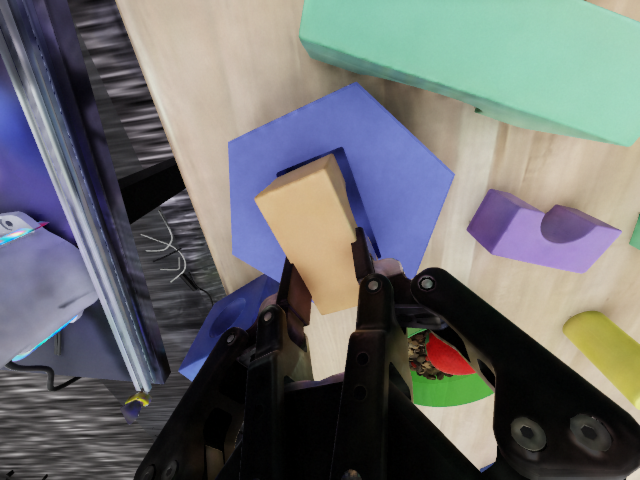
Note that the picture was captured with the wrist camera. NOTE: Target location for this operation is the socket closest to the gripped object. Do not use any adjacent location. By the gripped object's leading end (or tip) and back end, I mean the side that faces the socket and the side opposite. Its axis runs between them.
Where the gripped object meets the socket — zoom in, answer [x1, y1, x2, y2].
[200, 70, 440, 310]
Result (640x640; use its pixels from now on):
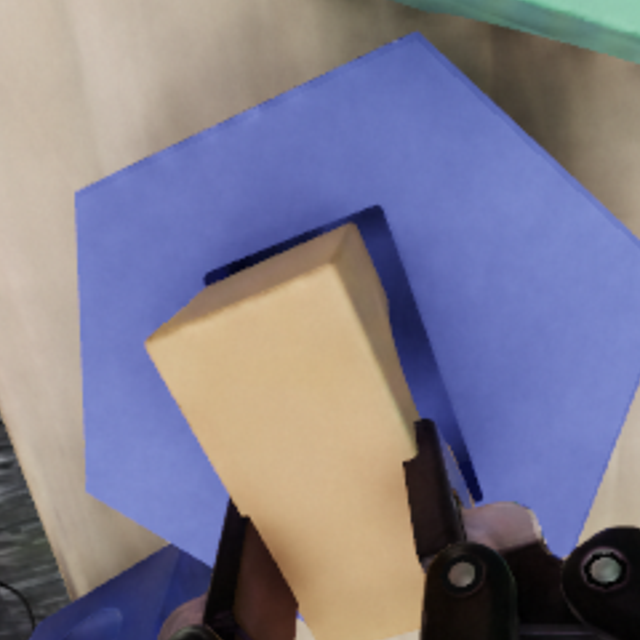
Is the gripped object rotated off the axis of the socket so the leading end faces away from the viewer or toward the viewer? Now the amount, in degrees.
Away, 2.7 deg
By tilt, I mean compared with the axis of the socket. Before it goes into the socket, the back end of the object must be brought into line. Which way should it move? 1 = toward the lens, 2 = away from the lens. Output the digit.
2
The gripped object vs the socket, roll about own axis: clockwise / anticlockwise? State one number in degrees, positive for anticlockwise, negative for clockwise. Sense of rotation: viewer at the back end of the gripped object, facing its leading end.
3.1
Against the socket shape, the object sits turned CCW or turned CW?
CCW
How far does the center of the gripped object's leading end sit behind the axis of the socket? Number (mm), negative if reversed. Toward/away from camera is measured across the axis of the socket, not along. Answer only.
-1
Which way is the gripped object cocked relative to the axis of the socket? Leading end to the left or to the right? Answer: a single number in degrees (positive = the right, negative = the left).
6.2
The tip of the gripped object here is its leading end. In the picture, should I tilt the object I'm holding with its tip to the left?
Yes
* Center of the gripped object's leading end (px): [347, 404]
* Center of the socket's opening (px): [354, 396]
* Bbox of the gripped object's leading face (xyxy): [202, 217, 479, 552]
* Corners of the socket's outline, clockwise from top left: [200, 275], [379, 200], [486, 500], [335, 547]
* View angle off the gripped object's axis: 23.5 deg
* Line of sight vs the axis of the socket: 24.7 deg
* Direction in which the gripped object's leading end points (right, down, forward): [0.14, -0.45, 0.88]
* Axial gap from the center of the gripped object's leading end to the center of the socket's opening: 6 mm
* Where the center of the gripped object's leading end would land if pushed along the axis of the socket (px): [347, 393]
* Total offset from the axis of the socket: 2 mm
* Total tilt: 6.8 deg
